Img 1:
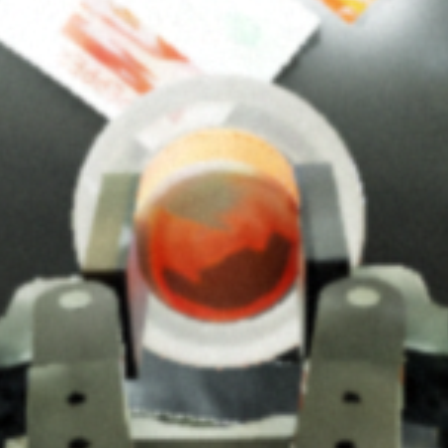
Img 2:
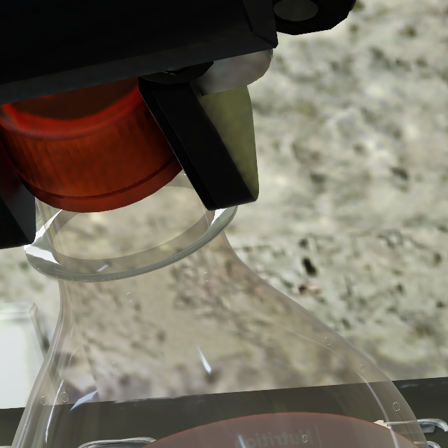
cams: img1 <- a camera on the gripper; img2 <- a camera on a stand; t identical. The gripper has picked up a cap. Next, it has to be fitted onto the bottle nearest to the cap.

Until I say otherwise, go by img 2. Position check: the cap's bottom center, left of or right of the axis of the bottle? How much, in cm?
right, 0.07 cm
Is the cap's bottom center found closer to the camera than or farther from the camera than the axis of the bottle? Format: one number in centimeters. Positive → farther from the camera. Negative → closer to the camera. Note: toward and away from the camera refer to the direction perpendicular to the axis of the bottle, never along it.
0.04
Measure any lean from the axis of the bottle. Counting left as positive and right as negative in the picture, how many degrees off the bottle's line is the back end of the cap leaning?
6°
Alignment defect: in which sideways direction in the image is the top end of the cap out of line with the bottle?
Left
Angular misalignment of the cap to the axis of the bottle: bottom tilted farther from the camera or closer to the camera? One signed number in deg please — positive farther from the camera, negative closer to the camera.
22
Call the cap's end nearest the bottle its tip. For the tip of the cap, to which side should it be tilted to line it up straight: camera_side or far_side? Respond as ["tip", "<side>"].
["tip", "camera_side"]
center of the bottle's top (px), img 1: [217, 214]
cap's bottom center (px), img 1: [218, 208]
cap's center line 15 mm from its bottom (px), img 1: [219, 241]
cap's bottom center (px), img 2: [109, 132]
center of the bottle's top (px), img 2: [128, 215]
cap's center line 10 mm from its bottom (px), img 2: [88, 89]
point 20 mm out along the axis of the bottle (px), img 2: [93, 97]
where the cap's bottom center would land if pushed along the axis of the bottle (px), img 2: [132, 212]
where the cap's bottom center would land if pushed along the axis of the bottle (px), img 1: [219, 210]
